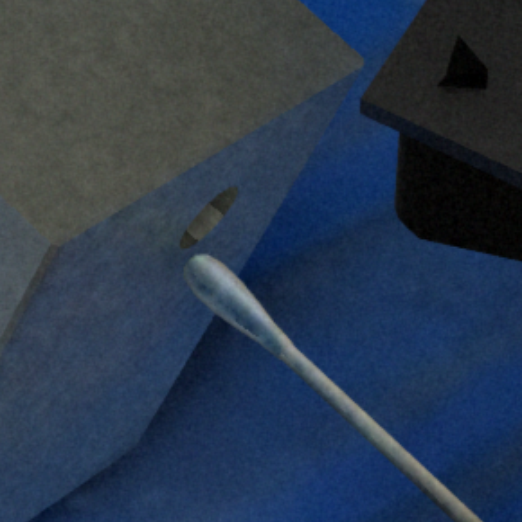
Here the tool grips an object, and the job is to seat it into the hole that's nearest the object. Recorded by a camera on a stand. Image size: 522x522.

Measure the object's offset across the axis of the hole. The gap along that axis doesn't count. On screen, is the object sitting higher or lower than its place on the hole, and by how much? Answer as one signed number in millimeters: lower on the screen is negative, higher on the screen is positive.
-5 mm
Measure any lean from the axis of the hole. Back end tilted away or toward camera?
toward
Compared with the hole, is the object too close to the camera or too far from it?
Too far
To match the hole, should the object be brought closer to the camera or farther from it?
Closer
